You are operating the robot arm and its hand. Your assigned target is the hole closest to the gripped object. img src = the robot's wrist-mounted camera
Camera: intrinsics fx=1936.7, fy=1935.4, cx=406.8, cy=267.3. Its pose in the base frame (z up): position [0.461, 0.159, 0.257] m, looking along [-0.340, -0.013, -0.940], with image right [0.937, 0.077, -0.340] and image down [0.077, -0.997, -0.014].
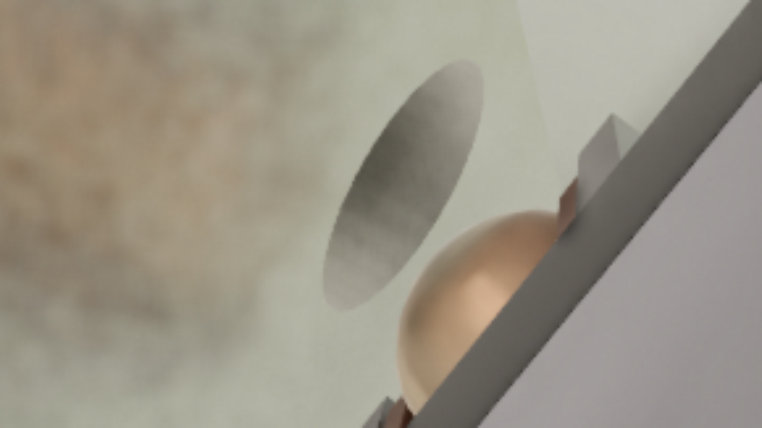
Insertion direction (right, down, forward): [-0.82, -0.48, 0.30]
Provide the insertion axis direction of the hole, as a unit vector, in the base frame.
[-0.91, 0.41, 0.00]
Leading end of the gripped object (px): (440,258)
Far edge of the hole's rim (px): (443,210)
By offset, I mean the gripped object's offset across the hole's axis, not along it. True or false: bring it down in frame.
False
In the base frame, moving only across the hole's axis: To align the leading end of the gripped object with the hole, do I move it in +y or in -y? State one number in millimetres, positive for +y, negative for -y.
2.0
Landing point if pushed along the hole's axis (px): (356,209)
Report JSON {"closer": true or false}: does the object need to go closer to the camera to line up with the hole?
{"closer": false}
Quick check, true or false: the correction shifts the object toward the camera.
False
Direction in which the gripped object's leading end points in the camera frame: [-0.68, -0.66, 0.31]
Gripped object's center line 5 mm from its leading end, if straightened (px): (500,293)
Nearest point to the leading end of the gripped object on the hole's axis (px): (486,233)
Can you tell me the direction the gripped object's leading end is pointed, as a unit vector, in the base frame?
[-0.80, 0.60, -0.05]
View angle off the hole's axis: 71 deg
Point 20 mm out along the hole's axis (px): (638,319)
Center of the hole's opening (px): (406,187)
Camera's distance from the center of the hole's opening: 14.3 cm
